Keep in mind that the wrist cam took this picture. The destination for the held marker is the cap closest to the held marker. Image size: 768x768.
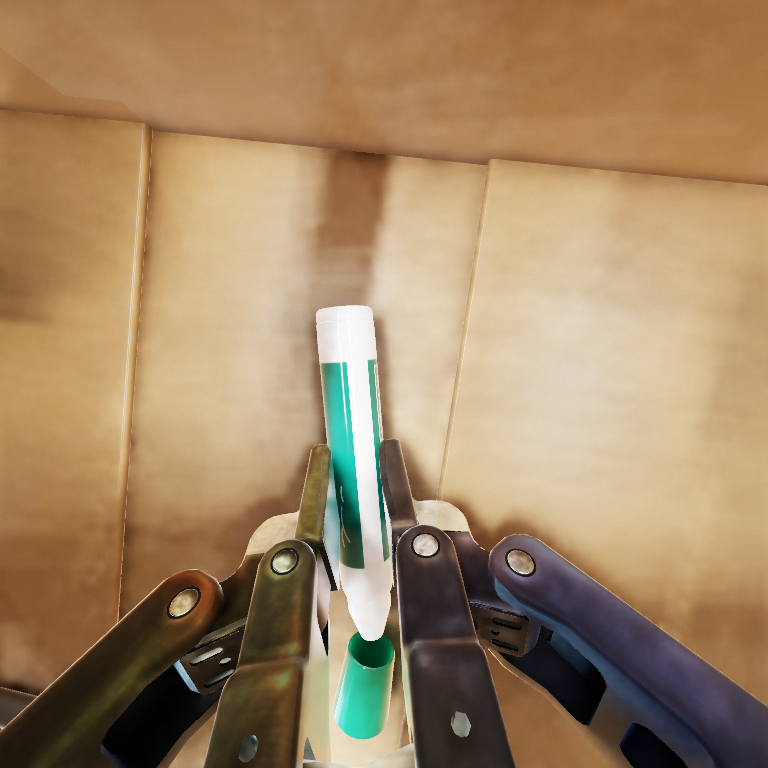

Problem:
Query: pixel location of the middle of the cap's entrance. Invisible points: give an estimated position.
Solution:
(371,648)
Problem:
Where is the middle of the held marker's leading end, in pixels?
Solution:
(372,631)
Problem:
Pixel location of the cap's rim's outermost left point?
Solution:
(350,643)
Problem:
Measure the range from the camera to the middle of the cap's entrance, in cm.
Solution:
14.7 cm
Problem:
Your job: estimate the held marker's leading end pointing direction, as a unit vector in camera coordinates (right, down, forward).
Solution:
[0.08, 0.99, 0.10]
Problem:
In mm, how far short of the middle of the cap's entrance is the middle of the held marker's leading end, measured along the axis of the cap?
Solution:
4.8 mm
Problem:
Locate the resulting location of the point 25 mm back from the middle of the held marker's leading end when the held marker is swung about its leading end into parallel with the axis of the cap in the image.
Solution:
(383,562)
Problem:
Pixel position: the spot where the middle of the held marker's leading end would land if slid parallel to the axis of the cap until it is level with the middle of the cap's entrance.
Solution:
(369,644)
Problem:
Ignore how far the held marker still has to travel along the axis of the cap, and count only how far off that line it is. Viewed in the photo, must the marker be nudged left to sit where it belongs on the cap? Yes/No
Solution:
No
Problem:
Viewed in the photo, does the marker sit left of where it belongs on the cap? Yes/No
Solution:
Yes
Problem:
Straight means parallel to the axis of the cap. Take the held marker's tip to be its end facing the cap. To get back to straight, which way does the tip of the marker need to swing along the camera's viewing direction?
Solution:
Toward the camera
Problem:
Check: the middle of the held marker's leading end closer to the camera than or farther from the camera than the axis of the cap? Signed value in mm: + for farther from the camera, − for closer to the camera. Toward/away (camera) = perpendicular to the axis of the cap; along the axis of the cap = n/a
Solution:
1.5
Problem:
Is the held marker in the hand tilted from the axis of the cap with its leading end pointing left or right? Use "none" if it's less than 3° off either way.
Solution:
right
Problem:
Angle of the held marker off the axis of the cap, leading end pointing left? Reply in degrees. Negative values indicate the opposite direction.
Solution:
-14
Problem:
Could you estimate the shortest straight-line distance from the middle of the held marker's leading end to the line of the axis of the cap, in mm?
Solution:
1.7
